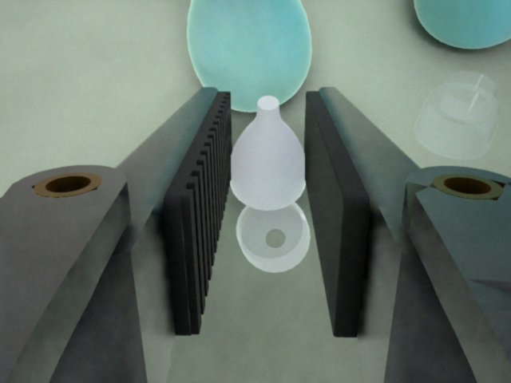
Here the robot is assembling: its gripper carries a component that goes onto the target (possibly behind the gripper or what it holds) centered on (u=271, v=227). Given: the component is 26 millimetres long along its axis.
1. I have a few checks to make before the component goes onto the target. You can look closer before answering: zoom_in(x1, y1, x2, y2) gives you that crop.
zoom_in(200, 90, 430, 320)
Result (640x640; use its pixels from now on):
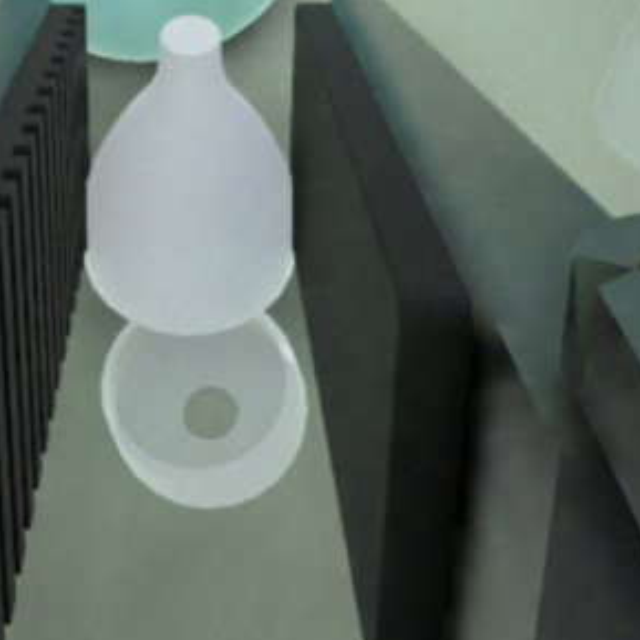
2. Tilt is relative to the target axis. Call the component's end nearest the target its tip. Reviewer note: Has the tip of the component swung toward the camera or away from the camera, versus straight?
The tip has swung 14° toward the camera.
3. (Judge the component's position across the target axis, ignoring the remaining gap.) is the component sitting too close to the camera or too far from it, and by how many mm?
too far from the camera, 9.4 mm
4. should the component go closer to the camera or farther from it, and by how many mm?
closer to the camera, 9.4 mm
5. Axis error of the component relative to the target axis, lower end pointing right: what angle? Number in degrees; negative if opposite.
-12
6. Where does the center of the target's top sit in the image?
(198, 382)
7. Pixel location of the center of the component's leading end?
(189, 249)
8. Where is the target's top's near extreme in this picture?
(230, 476)
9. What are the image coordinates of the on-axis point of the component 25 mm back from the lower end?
(191, 45)
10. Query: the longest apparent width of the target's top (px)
201 px
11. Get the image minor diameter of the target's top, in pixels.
189 px
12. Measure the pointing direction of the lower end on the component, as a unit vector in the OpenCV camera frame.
[0.01, 0.61, 0.79]
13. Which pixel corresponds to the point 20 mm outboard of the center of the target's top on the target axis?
(170, 311)
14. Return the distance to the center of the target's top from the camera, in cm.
12.5 cm
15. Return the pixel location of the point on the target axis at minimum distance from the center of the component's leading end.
(186, 352)
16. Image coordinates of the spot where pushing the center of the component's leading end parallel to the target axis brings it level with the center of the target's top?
(199, 285)
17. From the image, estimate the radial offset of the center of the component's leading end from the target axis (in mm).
10.0 mm
